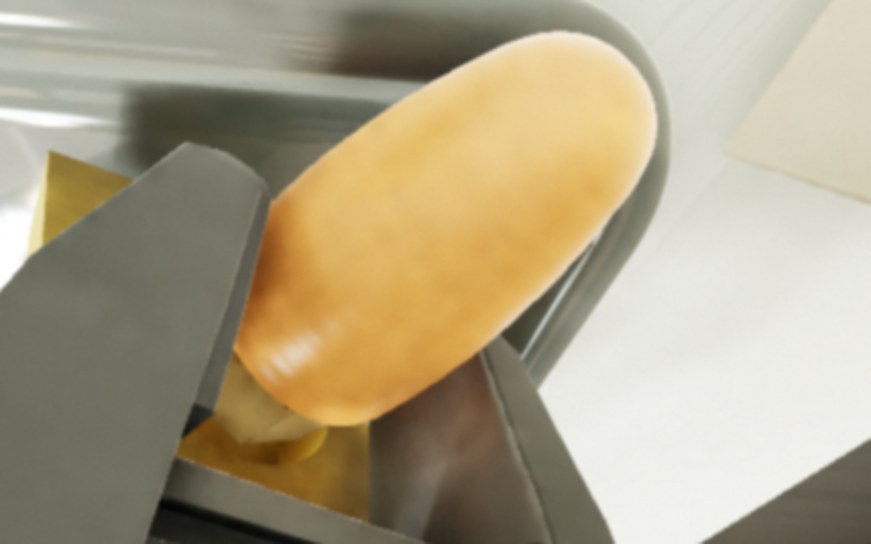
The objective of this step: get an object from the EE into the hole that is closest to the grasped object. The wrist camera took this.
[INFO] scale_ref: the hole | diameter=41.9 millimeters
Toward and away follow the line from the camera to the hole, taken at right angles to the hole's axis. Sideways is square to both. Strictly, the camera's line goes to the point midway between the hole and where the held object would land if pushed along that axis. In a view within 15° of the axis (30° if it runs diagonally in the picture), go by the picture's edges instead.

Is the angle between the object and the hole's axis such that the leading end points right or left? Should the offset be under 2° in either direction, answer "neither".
left

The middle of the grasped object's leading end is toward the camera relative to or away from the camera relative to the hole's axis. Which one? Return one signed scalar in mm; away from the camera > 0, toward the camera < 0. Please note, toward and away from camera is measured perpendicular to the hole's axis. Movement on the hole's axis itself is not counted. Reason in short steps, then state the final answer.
Leading end at [256, 368], hole at [250, 373]
Gap along the axis ≈ 4.5 mm
Pushed straight in, it lands at [246, 381]
Its miss has a component of 9.6 px toward the camera
Scale that way ≈ 3.13 px/mm
Offset = 9.6 / 3.13 = 3.1 mm
Final answer: -3.1

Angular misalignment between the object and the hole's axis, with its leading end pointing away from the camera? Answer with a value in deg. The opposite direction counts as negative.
13

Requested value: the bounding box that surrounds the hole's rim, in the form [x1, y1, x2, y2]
[156, 303, 329, 464]

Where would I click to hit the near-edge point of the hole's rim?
[200, 435]

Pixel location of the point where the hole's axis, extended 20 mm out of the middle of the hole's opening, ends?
[301, 310]

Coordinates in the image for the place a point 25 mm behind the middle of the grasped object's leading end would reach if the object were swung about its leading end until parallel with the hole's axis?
[328, 280]
